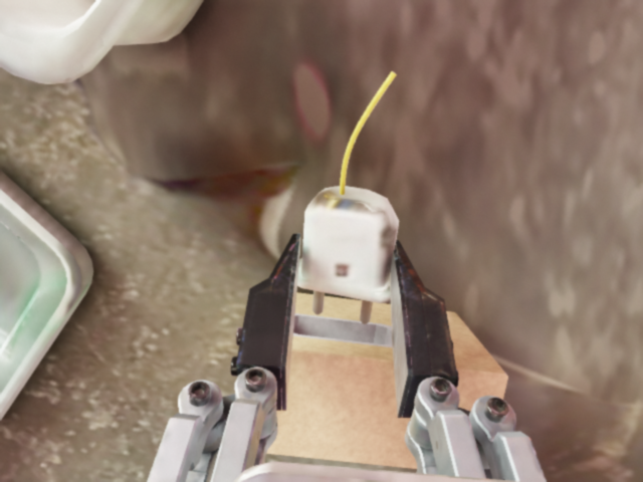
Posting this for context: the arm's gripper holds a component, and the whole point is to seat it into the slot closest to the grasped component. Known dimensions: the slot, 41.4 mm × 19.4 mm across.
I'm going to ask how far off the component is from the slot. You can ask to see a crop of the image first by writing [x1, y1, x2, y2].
[40, 10, 440, 410]
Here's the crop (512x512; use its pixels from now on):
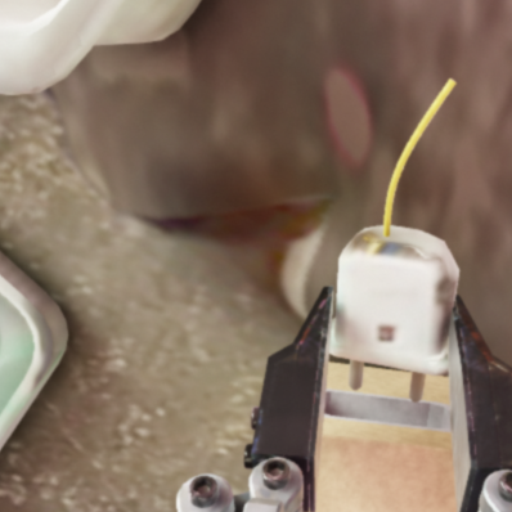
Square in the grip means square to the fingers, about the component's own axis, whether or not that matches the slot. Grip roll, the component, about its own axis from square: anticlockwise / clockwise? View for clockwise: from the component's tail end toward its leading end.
Clockwise
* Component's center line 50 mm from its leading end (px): x=401, y=245
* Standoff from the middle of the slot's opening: 4 mm
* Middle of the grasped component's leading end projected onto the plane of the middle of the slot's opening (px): x=382, y=408
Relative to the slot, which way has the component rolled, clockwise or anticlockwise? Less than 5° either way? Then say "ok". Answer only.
Clockwise
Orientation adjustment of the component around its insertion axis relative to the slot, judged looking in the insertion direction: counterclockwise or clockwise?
counterclockwise
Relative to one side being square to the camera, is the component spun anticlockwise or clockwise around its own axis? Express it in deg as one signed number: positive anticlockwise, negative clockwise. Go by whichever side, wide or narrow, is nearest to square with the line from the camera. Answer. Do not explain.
-6.8
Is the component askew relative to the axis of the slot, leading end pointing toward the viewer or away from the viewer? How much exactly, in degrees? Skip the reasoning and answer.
Away, 23.9°
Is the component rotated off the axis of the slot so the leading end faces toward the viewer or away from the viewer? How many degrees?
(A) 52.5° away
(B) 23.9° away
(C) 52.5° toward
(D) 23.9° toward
B
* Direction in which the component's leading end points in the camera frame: [-0.06, 0.81, 0.58]
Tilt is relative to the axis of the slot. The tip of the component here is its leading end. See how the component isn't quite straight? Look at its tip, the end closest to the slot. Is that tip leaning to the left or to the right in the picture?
Right
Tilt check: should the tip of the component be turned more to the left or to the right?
left
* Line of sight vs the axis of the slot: 69.5°
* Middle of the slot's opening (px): x=383, y=409
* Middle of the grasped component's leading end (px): x=384, y=394
